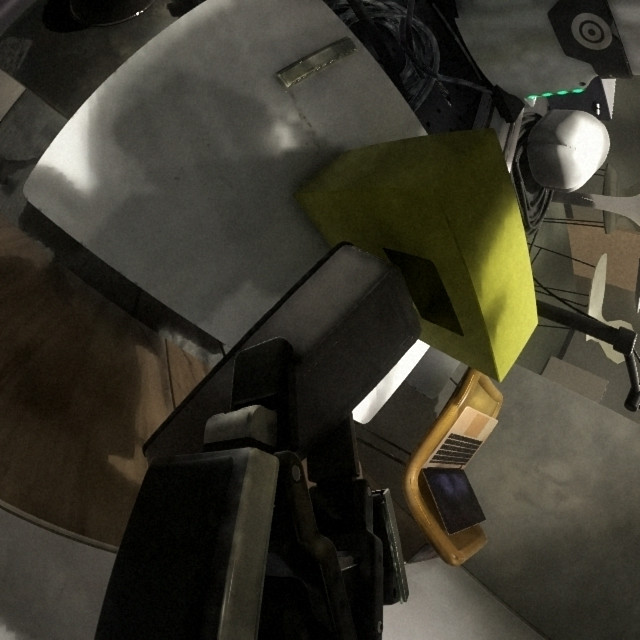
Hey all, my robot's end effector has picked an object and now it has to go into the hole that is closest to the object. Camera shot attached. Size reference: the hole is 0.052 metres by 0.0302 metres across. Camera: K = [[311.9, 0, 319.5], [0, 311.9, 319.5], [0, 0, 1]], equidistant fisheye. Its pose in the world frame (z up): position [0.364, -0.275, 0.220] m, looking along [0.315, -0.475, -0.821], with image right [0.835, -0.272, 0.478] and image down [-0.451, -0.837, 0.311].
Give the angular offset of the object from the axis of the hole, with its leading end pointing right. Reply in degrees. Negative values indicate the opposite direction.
1
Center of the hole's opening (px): (426, 294)
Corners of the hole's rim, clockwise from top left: (381, 247), (431, 258), (465, 337), (422, 318)
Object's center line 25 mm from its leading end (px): (350, 327)

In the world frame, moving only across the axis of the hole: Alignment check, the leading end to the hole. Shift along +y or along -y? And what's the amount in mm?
16 mm -y

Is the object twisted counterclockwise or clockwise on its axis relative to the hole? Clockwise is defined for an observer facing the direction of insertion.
Clockwise
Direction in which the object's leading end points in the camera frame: [0.69, -0.71, 0.11]
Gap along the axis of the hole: 12 mm

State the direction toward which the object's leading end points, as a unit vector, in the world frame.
[0.93, 0.36, 0.02]
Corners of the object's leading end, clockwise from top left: (348, 239), (401, 261), (425, 328), (381, 302)
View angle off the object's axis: 70 deg
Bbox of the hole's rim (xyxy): [381, 247, 465, 337]
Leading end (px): (389, 285)
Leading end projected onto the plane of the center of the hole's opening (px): (407, 266)

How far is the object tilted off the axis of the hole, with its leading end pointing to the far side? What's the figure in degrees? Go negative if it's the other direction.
-1

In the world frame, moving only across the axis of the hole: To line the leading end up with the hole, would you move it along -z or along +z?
+z
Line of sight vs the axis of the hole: 66 deg

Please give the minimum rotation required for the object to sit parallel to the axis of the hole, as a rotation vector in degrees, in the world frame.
[0, 1, 0]

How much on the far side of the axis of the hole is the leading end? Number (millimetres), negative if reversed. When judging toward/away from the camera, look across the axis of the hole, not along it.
-9

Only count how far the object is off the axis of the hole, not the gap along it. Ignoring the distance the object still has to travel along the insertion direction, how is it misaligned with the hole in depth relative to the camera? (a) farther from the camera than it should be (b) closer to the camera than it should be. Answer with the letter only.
b

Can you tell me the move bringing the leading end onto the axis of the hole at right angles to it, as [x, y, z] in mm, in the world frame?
[6.1, -15.9, 3.5]
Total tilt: 1 deg
